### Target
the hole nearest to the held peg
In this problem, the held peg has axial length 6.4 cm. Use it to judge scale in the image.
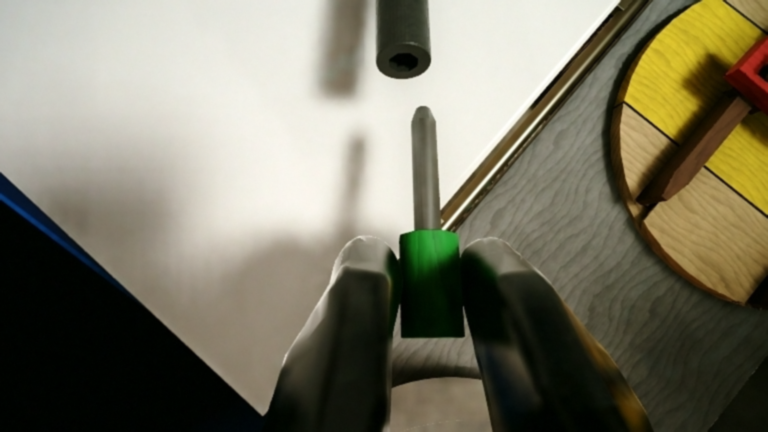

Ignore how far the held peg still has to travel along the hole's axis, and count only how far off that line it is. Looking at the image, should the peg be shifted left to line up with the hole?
Yes
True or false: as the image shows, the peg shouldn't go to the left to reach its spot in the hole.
False
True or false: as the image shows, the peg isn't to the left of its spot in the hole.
True
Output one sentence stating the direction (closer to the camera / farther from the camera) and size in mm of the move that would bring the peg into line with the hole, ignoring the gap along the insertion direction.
Move it 8 mm closer to the camera.
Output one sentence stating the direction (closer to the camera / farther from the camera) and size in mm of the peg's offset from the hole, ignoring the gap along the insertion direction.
The peg is 8 mm farther from the camera.
